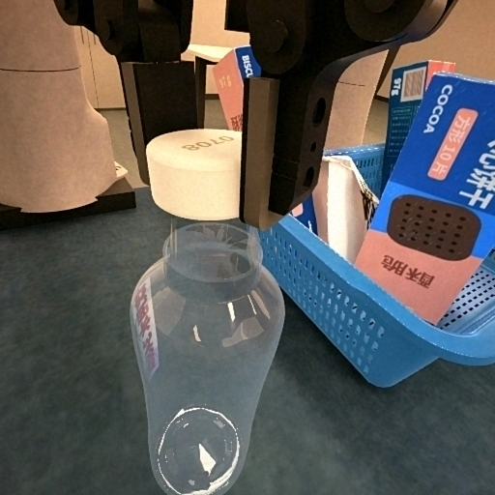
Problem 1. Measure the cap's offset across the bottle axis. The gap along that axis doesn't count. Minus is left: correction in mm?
2.2 mm

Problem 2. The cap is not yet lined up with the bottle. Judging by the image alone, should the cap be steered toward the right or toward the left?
Toward the right

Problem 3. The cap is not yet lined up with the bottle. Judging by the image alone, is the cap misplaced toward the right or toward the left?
Toward the left

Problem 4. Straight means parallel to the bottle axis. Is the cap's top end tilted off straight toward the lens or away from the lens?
Away from the lens, 2 degrees.

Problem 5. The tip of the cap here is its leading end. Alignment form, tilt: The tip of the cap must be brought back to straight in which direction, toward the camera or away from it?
The tip must be brought back 2° away from the camera.

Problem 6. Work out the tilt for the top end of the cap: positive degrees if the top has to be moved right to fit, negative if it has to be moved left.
+5°

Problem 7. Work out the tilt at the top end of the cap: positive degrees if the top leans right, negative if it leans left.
-5°

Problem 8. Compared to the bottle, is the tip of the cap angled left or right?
Right.

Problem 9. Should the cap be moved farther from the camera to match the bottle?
No

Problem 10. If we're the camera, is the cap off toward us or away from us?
away from us
